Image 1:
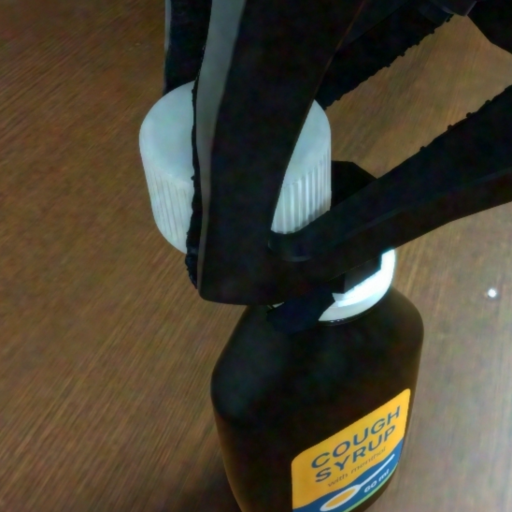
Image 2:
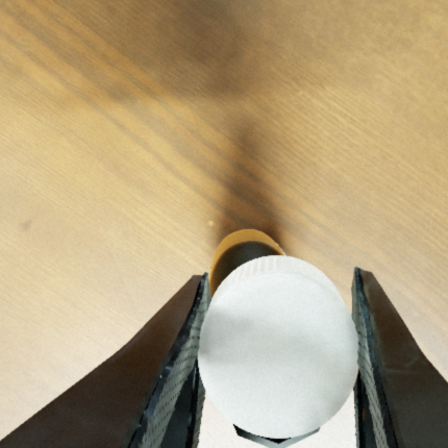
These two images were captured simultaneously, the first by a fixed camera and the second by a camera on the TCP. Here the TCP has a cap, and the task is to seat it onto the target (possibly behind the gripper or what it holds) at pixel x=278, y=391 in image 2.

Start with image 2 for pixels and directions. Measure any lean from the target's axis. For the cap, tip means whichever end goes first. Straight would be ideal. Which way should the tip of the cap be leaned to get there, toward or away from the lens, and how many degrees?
Toward the lens, 2°
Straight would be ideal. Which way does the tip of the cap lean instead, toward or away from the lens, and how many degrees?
Away from the lens, 2°
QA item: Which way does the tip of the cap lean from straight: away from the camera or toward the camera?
The tip leans 2° away from the camera.
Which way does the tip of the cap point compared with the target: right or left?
Right
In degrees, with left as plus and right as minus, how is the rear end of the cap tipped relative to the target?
+5°
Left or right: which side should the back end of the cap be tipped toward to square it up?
Right
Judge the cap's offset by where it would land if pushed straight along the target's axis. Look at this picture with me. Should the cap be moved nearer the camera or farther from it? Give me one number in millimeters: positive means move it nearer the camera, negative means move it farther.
-14.5 mm
